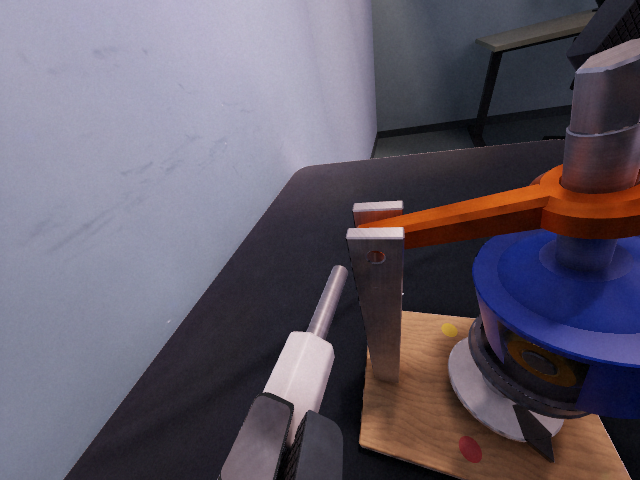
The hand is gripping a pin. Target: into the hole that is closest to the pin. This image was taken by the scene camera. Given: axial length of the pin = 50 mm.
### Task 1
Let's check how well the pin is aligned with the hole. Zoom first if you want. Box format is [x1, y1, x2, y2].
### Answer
[280, 220, 410, 350]
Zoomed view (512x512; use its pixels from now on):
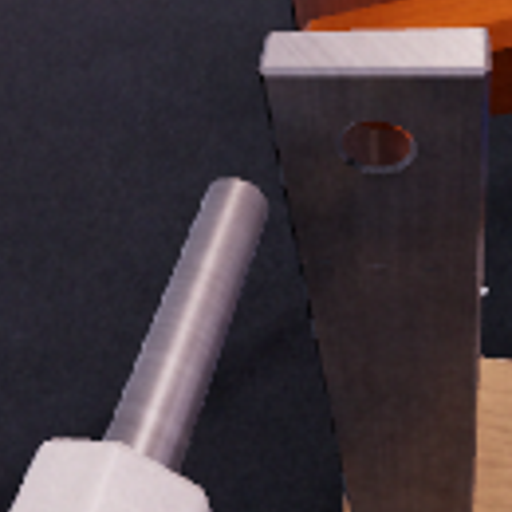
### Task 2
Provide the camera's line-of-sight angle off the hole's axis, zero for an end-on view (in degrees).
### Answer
48
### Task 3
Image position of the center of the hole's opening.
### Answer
(375, 146)
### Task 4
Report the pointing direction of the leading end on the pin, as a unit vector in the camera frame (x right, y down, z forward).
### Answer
[0.35, -0.65, 0.67]
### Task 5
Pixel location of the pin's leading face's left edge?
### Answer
(210, 185)
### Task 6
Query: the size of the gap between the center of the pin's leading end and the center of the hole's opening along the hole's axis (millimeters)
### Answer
6.7
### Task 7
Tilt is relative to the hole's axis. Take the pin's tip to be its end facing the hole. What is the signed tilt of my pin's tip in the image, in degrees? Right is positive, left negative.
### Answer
6°
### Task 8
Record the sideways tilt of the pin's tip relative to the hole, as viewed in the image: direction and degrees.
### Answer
Right, 6°
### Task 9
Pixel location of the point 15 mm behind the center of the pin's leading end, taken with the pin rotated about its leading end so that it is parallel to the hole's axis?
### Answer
(207, 335)
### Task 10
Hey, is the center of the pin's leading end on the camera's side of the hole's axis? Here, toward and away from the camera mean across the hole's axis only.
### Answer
no
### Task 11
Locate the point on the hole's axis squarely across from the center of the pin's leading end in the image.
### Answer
(370, 202)
